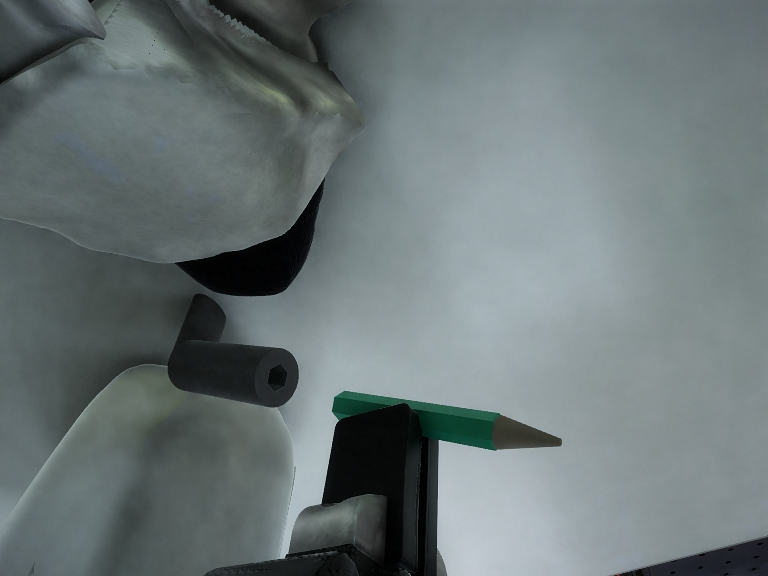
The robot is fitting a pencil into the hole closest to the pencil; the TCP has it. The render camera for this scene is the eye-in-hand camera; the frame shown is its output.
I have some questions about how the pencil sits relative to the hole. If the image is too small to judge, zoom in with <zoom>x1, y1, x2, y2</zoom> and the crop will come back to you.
<zoom>220, 300, 430, 510</zoom>
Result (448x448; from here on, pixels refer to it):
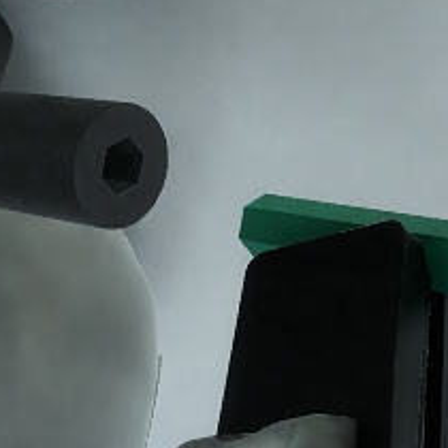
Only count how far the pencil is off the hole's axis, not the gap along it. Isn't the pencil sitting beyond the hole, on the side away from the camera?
No
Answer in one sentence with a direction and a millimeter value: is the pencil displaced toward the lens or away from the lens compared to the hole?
It is displaced 6.8 mm toward the lens.
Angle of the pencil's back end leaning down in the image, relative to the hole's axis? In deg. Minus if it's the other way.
0
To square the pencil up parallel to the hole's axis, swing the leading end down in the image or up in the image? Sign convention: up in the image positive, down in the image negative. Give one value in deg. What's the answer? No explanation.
0
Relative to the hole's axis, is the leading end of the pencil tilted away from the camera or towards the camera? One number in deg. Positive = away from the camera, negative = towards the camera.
0
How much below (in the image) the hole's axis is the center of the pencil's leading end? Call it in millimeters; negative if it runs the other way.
5.2
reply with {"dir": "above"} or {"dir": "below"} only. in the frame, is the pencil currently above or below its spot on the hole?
{"dir": "below"}
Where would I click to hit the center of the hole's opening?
(123, 166)
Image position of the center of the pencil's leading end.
(257, 225)
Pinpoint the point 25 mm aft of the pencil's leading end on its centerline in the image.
(415, 251)
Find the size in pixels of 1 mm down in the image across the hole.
6.5
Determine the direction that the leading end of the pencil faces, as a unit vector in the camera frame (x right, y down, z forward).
[-0.80, 0.01, 0.60]
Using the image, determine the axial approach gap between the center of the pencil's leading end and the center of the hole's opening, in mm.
34.8 mm
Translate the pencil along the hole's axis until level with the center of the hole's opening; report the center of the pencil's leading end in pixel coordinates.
(83, 195)
